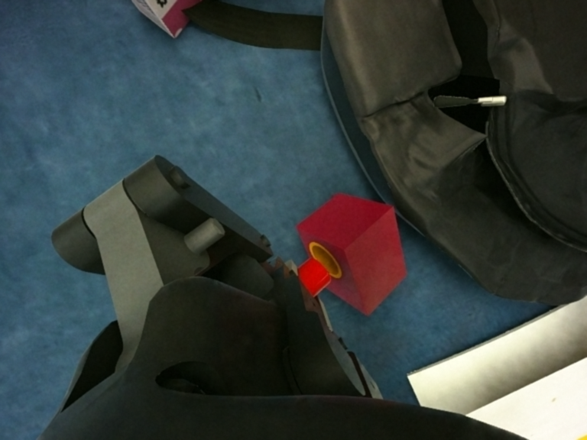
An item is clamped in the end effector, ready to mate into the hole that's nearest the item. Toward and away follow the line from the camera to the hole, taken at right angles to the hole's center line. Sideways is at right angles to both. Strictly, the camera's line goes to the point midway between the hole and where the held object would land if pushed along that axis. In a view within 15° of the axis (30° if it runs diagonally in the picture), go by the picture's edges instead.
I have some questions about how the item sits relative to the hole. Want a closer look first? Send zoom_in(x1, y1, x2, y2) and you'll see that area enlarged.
zoom_in(280, 200, 380, 300)
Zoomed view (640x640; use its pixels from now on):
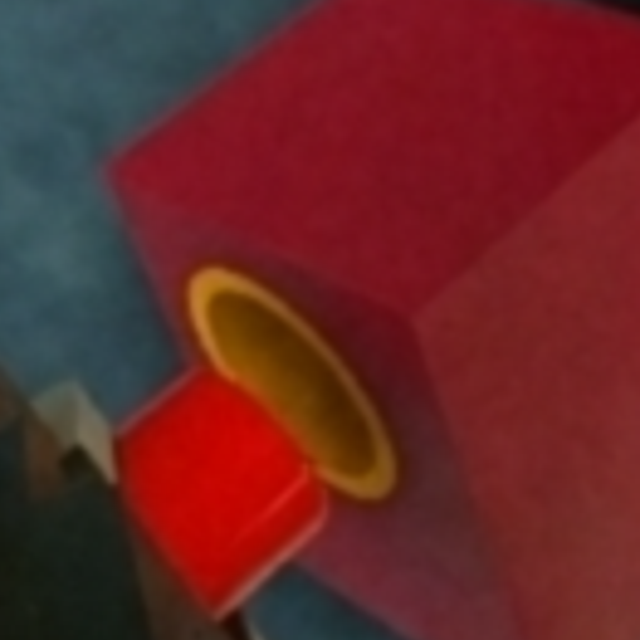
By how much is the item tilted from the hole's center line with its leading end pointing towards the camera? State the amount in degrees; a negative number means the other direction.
1
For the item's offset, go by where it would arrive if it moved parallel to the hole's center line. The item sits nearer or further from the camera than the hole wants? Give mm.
Nearer, 10 mm.
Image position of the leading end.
(259, 443)
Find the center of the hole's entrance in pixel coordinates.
(287, 384)
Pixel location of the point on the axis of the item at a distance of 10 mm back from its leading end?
(176, 516)
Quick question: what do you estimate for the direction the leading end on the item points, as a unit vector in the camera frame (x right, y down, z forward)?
[0.75, -0.57, 0.34]
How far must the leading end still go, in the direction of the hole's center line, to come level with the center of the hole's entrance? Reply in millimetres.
10 mm
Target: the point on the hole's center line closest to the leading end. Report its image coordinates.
(215, 447)
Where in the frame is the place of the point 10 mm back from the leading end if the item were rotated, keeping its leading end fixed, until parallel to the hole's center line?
(176, 515)
